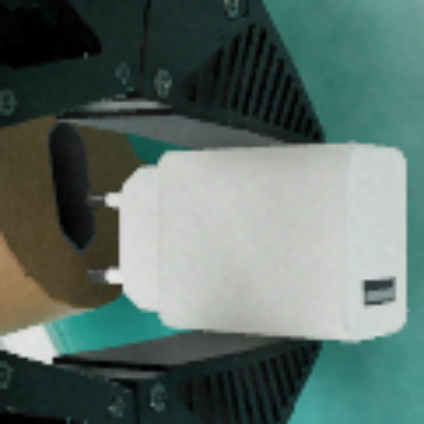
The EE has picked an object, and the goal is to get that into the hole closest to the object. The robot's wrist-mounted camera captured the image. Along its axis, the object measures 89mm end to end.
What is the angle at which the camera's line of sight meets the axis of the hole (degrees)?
50 deg
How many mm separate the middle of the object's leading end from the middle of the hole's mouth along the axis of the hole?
5.1 mm
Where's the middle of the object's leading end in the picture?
[88, 237]
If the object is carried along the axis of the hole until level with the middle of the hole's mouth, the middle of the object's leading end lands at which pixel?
[74, 242]
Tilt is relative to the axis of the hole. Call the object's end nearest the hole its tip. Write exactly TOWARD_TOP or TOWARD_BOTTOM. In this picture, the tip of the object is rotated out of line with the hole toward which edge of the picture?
TOWARD_TOP
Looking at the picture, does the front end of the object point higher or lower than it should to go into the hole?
higher
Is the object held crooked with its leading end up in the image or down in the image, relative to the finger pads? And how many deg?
0 deg
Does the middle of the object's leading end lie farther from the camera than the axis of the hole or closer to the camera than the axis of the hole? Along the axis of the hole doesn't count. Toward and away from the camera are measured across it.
Closer
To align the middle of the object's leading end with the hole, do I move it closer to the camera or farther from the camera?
Farther
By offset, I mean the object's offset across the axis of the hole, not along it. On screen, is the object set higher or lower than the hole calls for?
lower
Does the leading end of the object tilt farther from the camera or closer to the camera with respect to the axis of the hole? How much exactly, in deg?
Farther, 11 deg
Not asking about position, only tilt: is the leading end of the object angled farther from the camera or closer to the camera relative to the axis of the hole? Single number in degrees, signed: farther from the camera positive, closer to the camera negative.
11
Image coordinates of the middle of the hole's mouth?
[71, 184]
